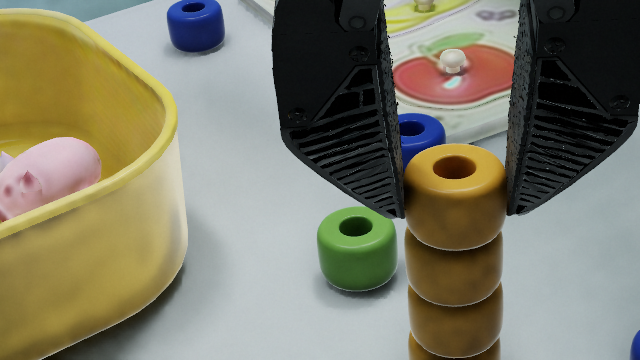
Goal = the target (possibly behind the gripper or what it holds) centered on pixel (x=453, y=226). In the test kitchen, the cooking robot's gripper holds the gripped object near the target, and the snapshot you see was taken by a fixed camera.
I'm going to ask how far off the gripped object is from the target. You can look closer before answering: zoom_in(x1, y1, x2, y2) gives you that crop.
zoom_in(350, 120, 540, 310)
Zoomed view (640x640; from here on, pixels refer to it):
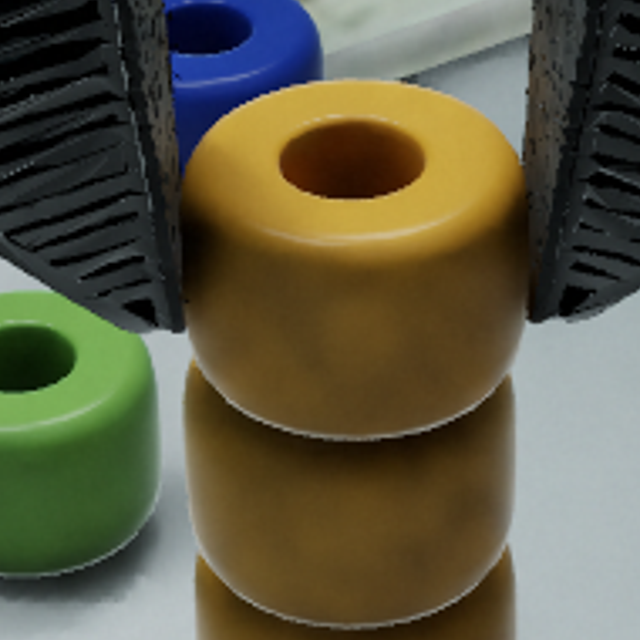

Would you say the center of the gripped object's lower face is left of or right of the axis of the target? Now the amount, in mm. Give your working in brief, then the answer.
Leading end at (355, 352), target at (347, 357)
Gap along the axis ≈ 2.4 mm
Pushed straight on, it lands at (356, 375)
Its miss has a component of 8.6 px right
Scale that way ≈ 12.09 px/mm
Offset = 8.6 / 12.09 = 0.7 mm
Final answer: 0.7 mm right

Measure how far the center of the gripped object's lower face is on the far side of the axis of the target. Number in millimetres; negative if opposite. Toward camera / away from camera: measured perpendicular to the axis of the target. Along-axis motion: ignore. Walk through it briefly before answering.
Leading end at (355, 352), target at (347, 357)
Gap along the axis ≈ 2.4 mm
Pushed straight on, it lands at (356, 375)
Its miss has a component of 17.7 px closer to the camera
Scale that way ≈ 7.13 px/mm
Offset = 17.7 / 7.13 = 2.5 mm
Final answer: -2.5

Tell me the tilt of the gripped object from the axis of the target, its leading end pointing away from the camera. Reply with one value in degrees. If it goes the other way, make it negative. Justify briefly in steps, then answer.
If it were straight, the gripped object would be seen about 54° from end-on
It's seen about 54° from end-on
Its top leans 54 - 54 = 0°
Final answer: 0

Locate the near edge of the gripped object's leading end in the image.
(358, 449)

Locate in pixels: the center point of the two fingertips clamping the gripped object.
(354, 298)

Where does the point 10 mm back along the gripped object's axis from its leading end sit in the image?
(353, 252)

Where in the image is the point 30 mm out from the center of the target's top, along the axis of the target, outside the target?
(338, 52)
